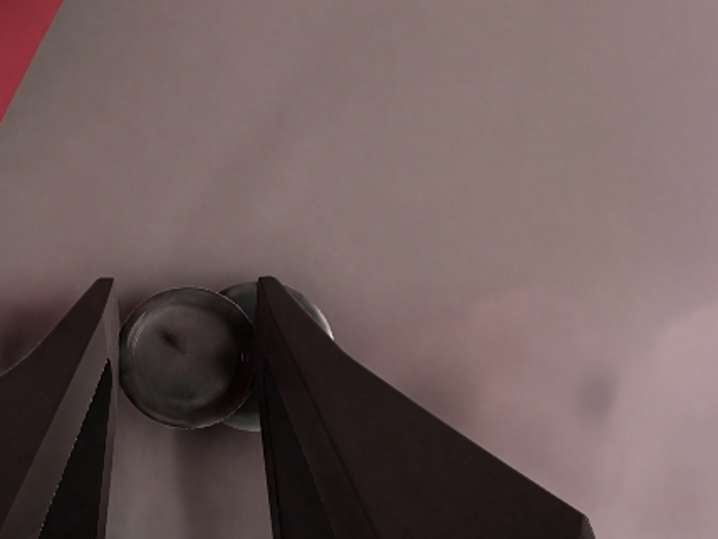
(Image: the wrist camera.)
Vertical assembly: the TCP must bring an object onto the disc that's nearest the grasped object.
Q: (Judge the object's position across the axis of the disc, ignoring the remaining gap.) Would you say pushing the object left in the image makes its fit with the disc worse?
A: Yes
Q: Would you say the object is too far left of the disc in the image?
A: Yes
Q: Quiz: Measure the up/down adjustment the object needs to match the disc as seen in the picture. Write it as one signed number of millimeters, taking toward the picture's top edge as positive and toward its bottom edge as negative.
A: +1.0 mm
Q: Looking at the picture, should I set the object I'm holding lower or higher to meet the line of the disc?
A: higher
